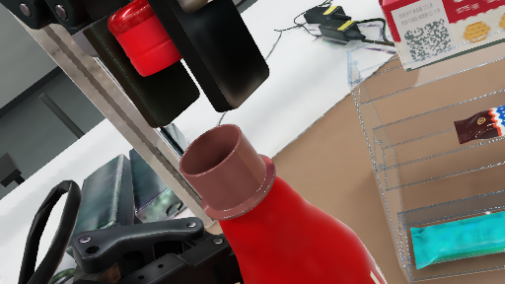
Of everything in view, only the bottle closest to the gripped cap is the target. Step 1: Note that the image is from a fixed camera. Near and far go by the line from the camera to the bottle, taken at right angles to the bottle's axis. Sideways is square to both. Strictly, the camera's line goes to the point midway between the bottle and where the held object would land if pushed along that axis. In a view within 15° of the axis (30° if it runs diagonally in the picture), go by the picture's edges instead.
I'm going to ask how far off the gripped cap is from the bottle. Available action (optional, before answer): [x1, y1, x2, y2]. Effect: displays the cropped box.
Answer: [80, 0, 330, 250]
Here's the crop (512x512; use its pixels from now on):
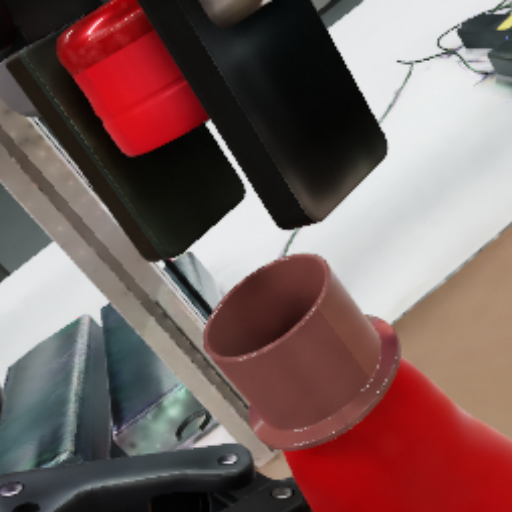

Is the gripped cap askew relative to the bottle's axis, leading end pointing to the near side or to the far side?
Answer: near side

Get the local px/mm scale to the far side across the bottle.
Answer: 3.1

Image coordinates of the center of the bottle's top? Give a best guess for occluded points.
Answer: [264, 304]

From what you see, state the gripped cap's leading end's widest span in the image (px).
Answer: 187

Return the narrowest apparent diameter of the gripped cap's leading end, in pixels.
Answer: 27

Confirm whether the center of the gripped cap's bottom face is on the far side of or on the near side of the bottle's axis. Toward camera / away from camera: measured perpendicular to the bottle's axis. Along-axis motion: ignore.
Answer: far side

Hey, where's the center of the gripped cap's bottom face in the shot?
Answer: [204, 105]

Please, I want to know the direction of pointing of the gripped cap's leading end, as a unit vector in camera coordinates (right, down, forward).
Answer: [0.49, 0.79, 0.38]

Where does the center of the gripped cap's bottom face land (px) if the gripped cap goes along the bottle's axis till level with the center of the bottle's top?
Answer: [299, 240]

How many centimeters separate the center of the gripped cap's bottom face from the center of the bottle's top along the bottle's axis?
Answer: 2.78 cm
